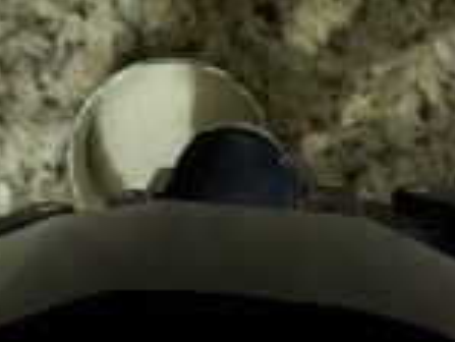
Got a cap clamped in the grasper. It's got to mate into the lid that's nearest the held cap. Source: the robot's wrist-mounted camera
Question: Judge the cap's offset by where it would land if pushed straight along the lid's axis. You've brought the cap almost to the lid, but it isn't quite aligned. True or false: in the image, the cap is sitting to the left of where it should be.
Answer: False
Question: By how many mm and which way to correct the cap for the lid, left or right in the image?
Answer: 22.0 mm left
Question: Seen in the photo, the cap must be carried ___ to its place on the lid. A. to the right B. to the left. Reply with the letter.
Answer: B
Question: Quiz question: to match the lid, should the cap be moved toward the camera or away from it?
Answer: Toward it
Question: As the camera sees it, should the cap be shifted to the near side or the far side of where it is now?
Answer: the near side
